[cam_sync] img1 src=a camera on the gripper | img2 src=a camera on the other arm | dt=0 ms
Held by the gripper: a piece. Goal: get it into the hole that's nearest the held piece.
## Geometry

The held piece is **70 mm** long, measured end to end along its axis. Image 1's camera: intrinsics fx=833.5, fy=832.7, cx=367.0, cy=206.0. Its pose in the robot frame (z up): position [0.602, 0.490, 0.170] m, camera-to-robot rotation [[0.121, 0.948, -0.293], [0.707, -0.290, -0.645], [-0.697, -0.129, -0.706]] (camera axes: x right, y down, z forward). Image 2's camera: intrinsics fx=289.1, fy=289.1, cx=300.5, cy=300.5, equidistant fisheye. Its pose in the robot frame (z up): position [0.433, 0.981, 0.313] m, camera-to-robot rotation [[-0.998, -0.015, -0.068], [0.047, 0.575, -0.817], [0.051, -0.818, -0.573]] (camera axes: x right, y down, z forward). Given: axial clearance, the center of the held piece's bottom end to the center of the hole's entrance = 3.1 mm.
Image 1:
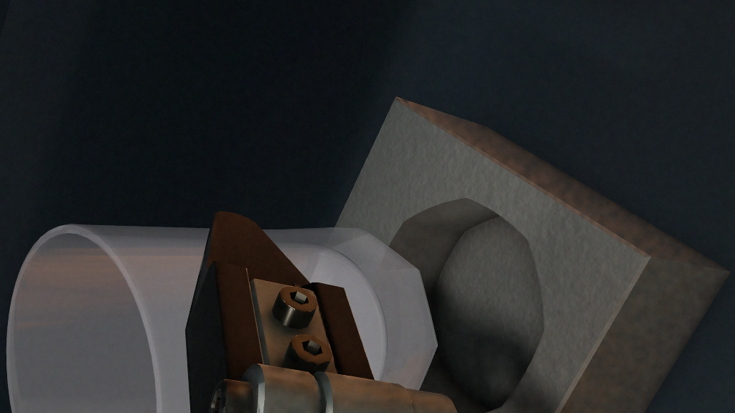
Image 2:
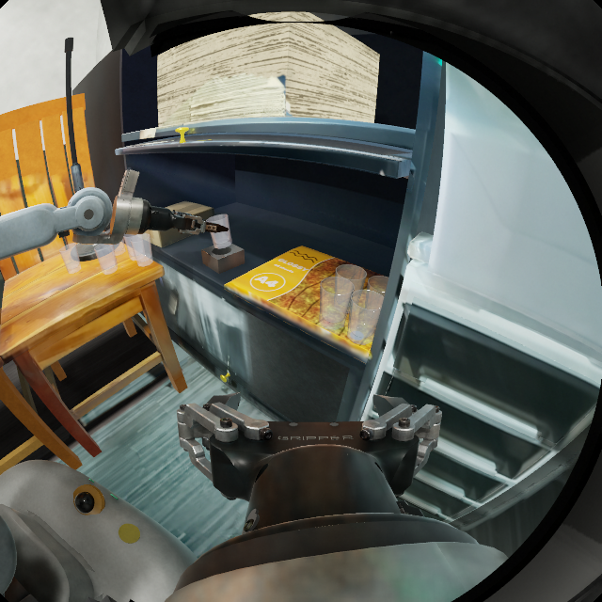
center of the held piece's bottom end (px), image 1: (367, 324)
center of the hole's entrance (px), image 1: (449, 307)
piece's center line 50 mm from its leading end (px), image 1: (176, 361)
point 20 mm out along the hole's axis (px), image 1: (384, 303)
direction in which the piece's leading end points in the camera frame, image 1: [0.68, -0.03, 0.73]
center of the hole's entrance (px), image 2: (221, 250)
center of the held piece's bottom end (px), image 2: (223, 245)
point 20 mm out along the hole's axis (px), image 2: (221, 242)
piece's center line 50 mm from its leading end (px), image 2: (218, 225)
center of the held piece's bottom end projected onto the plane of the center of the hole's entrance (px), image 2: (223, 246)
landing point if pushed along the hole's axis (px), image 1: (377, 325)
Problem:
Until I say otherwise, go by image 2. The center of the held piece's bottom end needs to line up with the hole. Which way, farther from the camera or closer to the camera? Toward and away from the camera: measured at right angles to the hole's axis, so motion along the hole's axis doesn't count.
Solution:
closer
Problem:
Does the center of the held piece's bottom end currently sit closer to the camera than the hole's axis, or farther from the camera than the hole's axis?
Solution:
farther
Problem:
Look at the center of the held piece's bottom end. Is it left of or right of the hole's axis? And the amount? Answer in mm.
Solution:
right, 5.1 mm
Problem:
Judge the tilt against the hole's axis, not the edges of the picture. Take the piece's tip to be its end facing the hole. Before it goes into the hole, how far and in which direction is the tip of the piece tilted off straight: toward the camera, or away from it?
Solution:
3° toward the camera
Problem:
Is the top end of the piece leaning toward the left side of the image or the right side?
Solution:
Left side
